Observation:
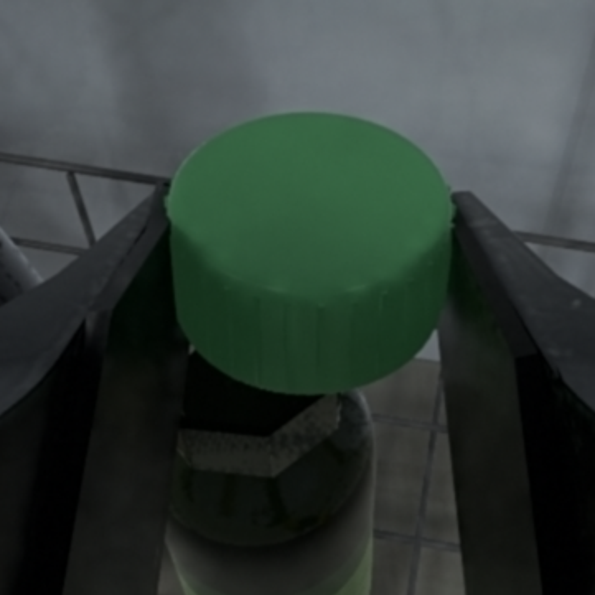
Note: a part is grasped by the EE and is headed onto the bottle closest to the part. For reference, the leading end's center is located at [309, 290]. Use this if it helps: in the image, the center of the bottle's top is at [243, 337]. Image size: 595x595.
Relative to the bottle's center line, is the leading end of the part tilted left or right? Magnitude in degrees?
Left, 4°
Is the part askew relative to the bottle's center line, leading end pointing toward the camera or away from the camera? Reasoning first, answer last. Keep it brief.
Leading end at [309, 290]
10 mm back along its center line: [309, 236]
If it were straight, that would be at [306, 250]
The difference has a component of 14.7 px away from the camera
At about 6.47 px/mm, that's 14.7 / 6.47 = 2.3 mm
Its upper end leans asin(2.3 / 10) = 13° that way, so its leading end points toward the camera
So: Toward
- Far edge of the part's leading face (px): [293, 202]
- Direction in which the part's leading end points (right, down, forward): [-0.03, 0.77, 0.64]
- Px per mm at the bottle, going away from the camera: 6.2
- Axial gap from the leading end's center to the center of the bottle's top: 9.8 mm
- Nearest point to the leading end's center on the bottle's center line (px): [236, 302]
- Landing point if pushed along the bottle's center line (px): [311, 325]
